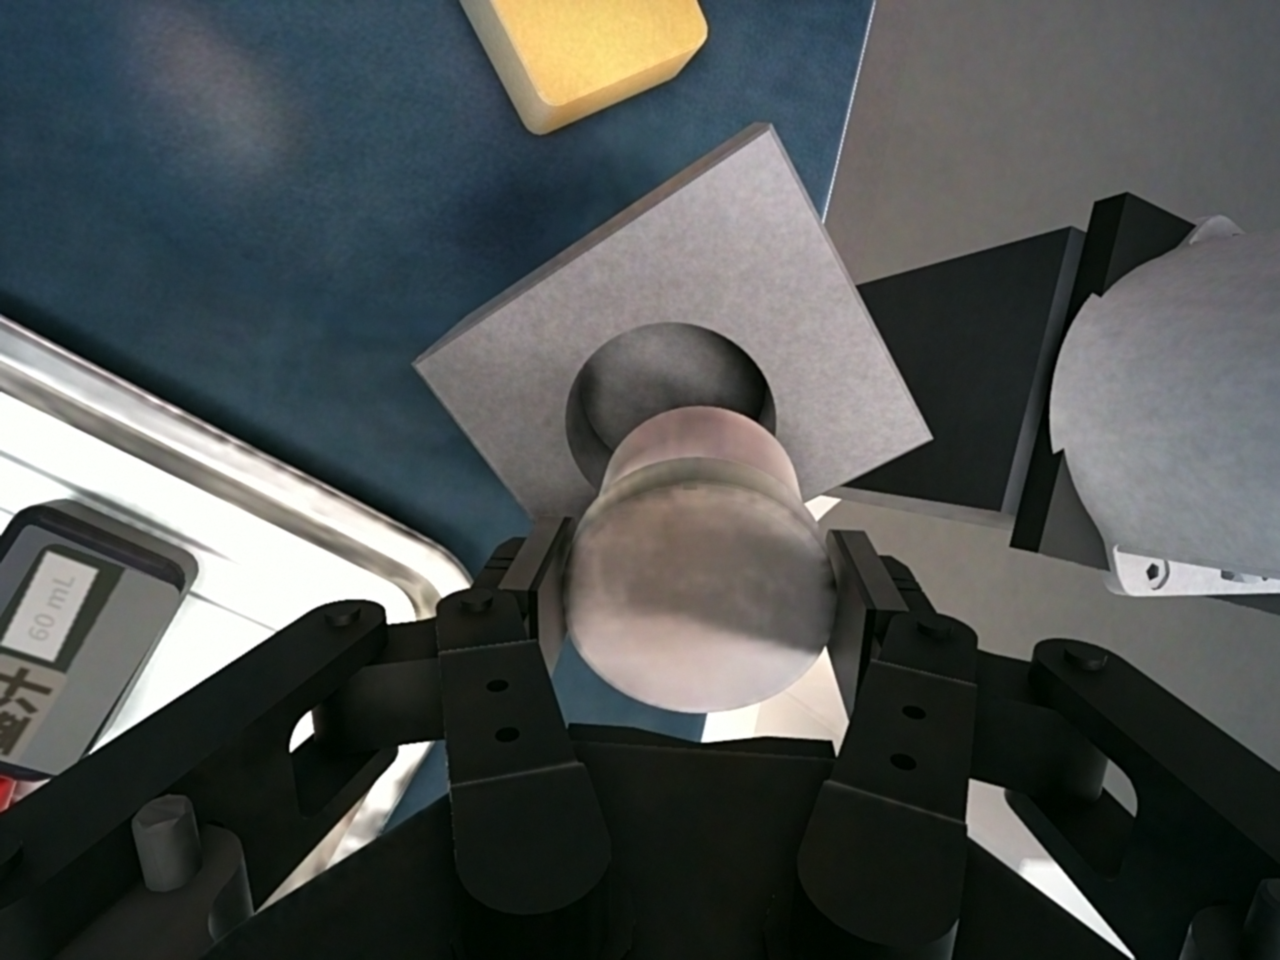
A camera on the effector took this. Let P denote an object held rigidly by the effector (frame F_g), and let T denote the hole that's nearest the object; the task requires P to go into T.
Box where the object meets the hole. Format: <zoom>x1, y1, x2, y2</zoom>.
<zoom>430, 140, 940, 650</zoom>
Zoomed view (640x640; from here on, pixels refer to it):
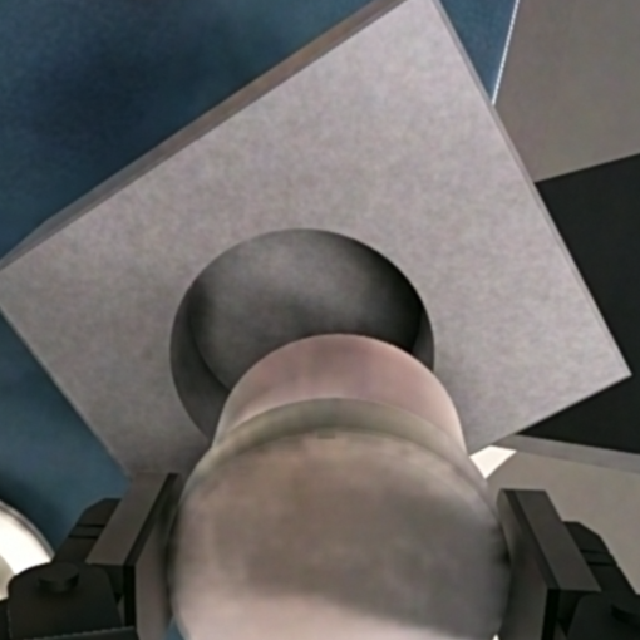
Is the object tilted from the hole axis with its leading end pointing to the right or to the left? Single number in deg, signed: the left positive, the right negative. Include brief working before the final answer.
Leading end at [338, 443]
30 mm back along its center line: [336, 522]
If it were straight, that would be at [339, 522]
The difference has a component of 3.0 px to the left
At about 5.95 px/mm, that's 3.0 / 5.95 = 0.5 mm
Its tail end leans asin(0.5 / 30) = 1° that way, so its leading end points to the right
Answer: -1
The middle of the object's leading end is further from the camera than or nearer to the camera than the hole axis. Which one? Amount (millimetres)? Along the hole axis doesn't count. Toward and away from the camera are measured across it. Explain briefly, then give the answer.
Leading end at [338, 443], hole at [300, 359]
Gap along the axis ≈ 9.1 mm
Pushed straight in, it lands at [338, 423]
Its miss has a component of 62.8 px further from the camera
Scale that way ≈ 4.53 px/mm
Offset = 62.8 / 4.53 = 13.9 mm
Answer: 13.9 mm further
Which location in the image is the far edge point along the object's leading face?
[334, 543]
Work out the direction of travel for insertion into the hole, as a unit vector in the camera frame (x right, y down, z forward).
[0.07, -0.43, 0.90]
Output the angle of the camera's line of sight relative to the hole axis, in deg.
22
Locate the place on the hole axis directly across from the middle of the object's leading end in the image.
[299, 377]
